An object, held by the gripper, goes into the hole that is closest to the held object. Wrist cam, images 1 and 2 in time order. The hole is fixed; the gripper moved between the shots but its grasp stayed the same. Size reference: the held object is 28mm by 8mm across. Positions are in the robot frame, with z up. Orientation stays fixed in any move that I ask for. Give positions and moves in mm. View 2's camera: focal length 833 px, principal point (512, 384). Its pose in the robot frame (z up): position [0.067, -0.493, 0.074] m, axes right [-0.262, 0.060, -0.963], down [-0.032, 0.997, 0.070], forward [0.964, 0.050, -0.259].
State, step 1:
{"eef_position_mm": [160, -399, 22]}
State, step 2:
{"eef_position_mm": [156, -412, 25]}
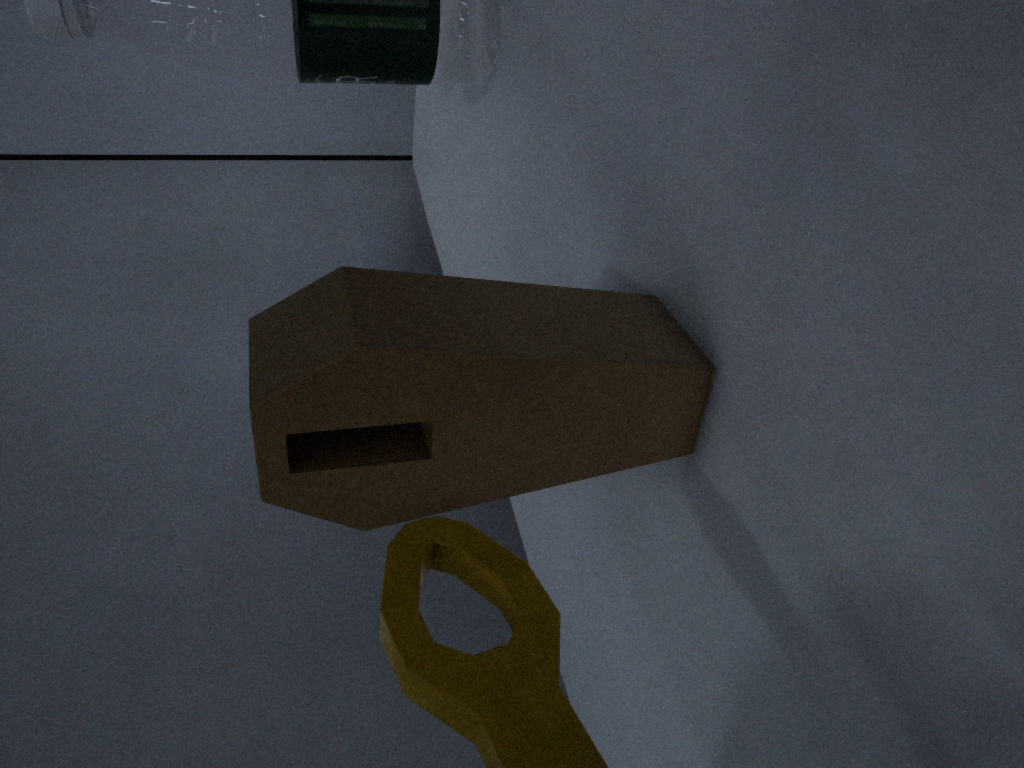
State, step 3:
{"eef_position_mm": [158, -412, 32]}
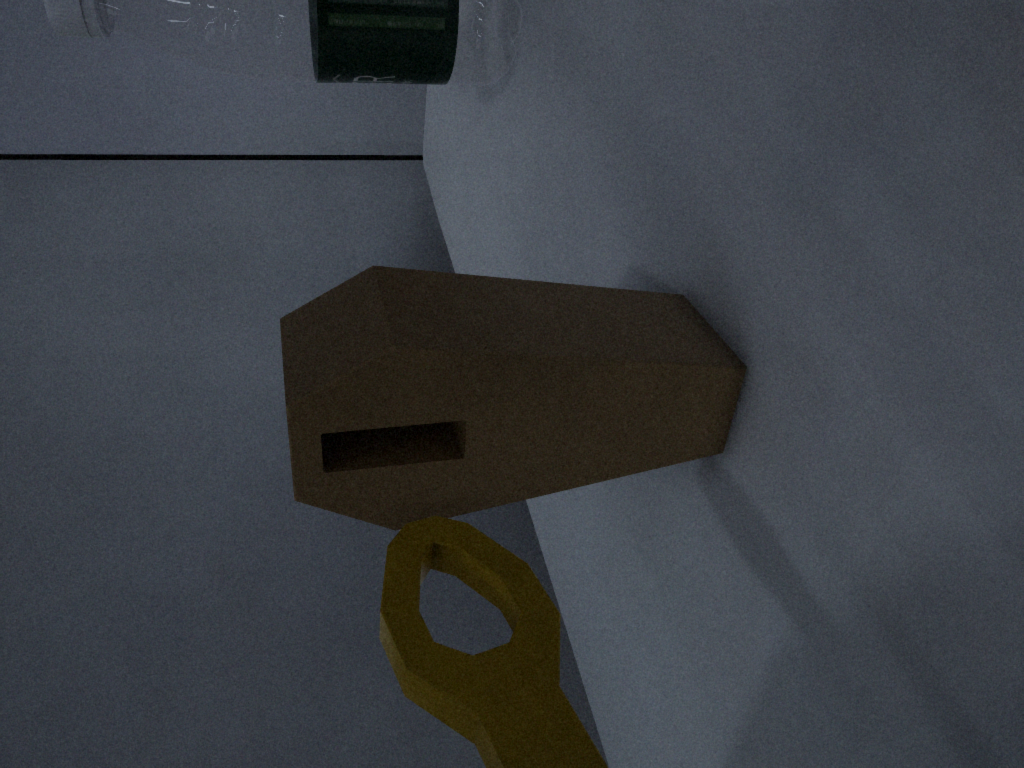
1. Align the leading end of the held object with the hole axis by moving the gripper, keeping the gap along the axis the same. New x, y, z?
[157, -413, 33]

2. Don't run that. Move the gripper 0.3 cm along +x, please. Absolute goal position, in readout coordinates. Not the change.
[161, -412, 32]
